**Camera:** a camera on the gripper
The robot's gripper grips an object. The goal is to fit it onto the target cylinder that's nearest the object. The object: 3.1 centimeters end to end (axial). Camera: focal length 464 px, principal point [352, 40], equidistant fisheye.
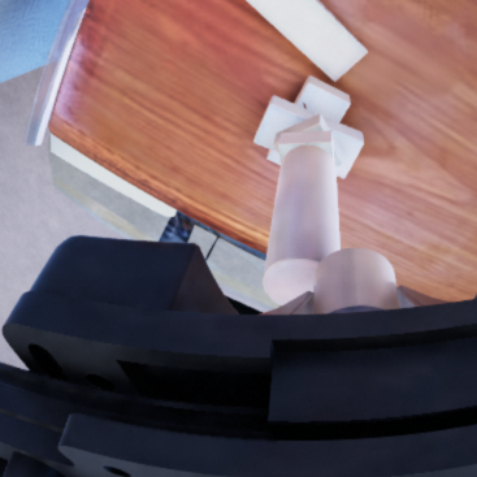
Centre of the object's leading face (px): [354, 277]
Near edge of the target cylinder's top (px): [301, 257]
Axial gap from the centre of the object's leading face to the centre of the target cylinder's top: 2 mm
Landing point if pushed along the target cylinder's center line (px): [353, 274]

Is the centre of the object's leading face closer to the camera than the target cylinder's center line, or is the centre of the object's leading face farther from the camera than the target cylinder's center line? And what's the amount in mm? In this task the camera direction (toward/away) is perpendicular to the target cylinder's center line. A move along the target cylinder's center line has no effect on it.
7 mm closer

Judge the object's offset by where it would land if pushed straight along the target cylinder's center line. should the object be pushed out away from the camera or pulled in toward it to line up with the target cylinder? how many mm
pushed out away from the camera, 7 mm
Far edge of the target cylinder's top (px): [303, 312]
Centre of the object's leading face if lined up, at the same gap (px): [302, 290]
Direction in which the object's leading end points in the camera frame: [-0.03, -0.18, 0.98]
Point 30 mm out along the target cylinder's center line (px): [298, 347]
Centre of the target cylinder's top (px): [302, 286]
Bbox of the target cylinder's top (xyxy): [262, 257, 342, 312]
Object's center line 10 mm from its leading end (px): [355, 295]
